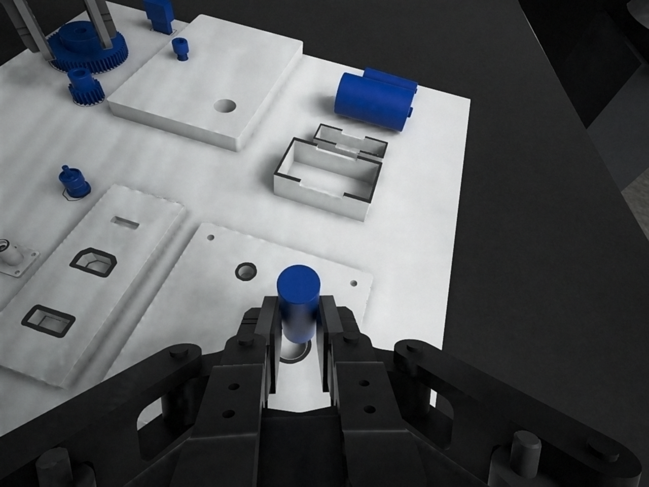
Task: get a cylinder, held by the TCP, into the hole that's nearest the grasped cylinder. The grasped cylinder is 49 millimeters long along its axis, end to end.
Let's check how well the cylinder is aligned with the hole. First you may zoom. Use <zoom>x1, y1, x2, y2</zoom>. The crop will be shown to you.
<zoom>240, 260, 370, 390</zoom>
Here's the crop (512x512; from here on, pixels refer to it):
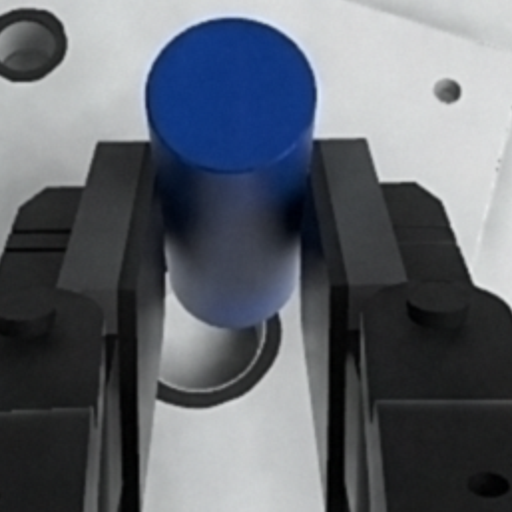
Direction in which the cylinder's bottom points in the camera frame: [-0.05, 0.52, 0.85]
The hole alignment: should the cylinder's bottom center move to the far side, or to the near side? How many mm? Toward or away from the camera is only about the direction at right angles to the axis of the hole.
Near side, 1.0 mm
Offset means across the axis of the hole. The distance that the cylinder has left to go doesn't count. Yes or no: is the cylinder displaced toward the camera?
No
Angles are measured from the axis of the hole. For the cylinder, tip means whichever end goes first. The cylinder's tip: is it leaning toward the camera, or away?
away
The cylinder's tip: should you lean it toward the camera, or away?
toward
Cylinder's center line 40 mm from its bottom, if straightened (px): (255, 111)
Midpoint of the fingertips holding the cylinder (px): (233, 253)
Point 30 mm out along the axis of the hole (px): (207, 236)
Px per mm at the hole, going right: 7.6
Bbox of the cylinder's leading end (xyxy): [167, 202, 299, 330]
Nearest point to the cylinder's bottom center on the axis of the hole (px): (204, 269)
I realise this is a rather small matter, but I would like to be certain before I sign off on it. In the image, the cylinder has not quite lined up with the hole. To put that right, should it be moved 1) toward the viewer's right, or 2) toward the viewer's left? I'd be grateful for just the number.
2
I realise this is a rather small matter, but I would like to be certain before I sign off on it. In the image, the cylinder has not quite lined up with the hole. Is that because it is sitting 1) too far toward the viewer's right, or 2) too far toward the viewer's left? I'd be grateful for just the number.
1
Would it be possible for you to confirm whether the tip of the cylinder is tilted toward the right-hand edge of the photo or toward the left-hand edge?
It is tilted toward the right-hand edge.
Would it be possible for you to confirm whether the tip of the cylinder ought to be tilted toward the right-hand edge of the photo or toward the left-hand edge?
It ought to be tilted toward the left-hand edge.
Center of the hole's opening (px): (199, 326)
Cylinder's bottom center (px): (233, 264)
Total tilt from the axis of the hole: 4°
